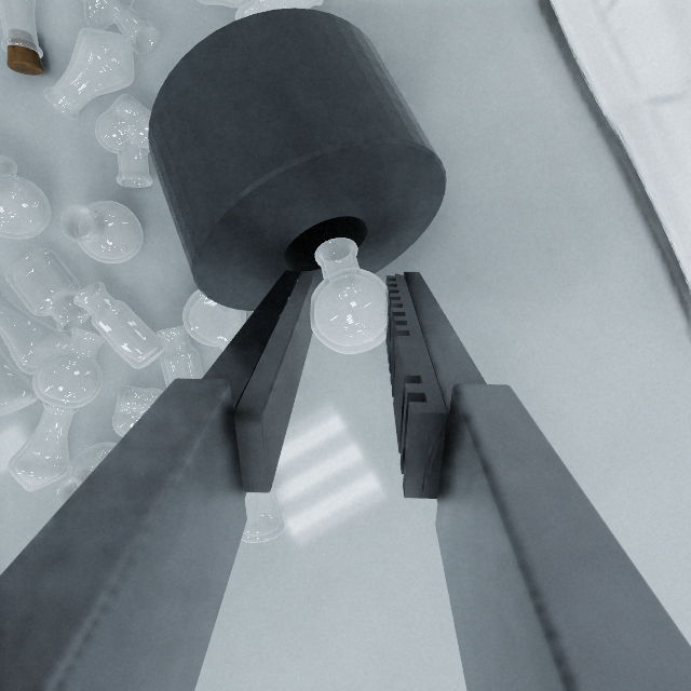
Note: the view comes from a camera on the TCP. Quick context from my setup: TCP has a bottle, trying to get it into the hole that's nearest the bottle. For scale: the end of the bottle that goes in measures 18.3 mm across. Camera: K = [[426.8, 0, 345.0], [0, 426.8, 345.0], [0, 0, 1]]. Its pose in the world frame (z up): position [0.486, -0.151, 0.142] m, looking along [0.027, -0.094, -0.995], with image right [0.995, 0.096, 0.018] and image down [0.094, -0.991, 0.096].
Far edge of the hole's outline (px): (335, 263)
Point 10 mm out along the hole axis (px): (343, 284)
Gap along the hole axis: 0.09 cm
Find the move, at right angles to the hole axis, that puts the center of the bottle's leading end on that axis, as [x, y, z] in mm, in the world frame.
[-1.6, -0.2, 1.6]
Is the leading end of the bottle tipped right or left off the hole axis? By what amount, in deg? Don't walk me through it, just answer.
8.6° right
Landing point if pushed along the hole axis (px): (333, 246)
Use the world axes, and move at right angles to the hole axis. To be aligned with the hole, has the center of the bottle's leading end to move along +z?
Yes
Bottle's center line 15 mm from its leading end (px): (350, 307)
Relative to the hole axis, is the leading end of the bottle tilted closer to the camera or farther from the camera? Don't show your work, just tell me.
Farther
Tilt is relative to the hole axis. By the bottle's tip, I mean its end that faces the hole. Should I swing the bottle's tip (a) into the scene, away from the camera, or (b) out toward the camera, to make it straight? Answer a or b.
b
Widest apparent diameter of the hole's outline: 90 px
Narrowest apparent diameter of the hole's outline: 43 px
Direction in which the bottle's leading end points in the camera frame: [-0.23, -0.91, 0.35]
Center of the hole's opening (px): (326, 245)
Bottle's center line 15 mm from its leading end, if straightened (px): (361, 307)
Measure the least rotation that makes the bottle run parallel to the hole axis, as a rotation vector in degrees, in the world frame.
[4, 6, 8]
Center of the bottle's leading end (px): (335, 249)
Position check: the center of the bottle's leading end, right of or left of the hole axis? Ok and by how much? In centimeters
0.14 cm right
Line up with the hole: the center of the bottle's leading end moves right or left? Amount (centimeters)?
0.14 cm left
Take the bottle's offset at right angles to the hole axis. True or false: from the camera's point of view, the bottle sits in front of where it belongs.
False
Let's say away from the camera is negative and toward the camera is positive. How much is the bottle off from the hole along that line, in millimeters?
-1.8 mm
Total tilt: 11.1°
